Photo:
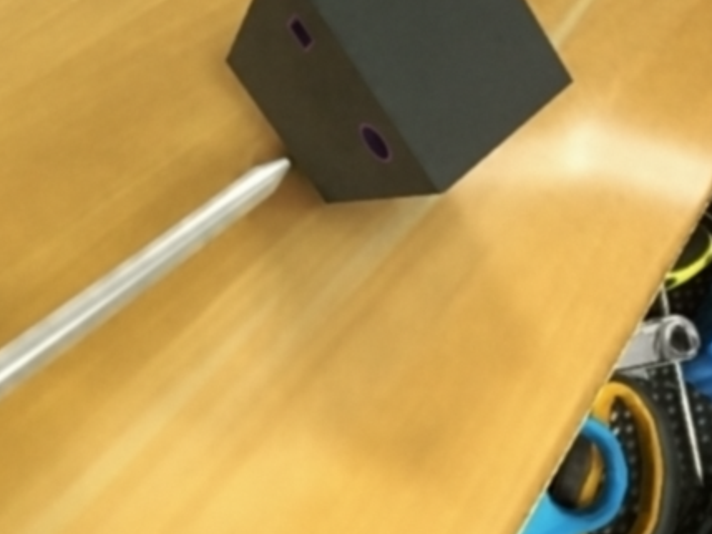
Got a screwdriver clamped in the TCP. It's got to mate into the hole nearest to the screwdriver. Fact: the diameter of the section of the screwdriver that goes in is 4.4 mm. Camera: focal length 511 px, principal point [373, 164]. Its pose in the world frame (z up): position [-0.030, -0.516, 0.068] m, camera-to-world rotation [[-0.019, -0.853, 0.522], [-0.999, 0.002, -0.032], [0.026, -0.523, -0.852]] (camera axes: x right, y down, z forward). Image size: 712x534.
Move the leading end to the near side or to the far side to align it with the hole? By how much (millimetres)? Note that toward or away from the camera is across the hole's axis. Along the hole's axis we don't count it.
Far side, 2.5 mm

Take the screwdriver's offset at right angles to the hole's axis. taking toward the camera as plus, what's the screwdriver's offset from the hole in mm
+2.5 mm

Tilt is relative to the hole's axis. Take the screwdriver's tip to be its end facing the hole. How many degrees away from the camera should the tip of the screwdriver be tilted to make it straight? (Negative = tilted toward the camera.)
-9°

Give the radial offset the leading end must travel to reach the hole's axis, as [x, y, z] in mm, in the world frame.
[-2.8, -2.5, -4.8]

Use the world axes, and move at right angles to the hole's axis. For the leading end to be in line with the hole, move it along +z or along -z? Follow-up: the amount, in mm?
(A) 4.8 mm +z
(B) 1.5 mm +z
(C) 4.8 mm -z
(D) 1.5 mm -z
C

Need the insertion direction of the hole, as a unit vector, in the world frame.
[0.67, -0.75, 0.00]

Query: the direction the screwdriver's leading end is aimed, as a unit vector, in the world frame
[0.73, -0.68, -0.12]

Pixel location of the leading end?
[287, 162]

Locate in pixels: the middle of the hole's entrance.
[375, 143]

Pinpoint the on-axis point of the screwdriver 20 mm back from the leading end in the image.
[167, 251]

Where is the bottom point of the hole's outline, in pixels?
[386, 158]

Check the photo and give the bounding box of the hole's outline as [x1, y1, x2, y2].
[362, 126, 388, 159]

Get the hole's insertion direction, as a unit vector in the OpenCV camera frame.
[0.73, -0.57, 0.37]

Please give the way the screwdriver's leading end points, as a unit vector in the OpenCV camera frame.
[0.66, -0.56, 0.50]

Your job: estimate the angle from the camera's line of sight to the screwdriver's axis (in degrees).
67 deg

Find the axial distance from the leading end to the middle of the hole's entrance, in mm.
14.1 mm

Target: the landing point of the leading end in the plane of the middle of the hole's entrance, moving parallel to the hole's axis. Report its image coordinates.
[359, 110]

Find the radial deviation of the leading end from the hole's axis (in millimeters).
6.1 mm
